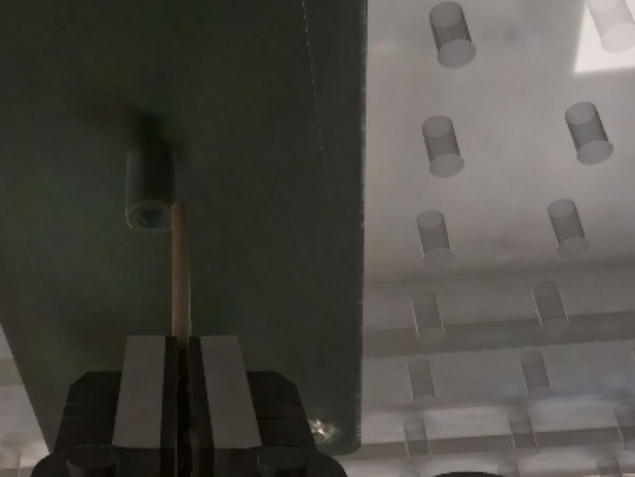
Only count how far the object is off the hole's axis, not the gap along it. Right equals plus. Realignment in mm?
-4.4 mm
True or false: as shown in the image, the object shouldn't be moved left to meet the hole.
False
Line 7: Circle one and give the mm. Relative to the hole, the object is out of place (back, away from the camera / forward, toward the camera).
Forward, toward the camera, 4.4 mm
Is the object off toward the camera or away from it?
toward
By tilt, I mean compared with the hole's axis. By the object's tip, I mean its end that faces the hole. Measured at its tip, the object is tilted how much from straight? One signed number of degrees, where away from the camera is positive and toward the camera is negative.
+6.8°
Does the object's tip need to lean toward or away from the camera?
It needs to lean toward the camera.
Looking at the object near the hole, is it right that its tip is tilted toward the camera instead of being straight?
No
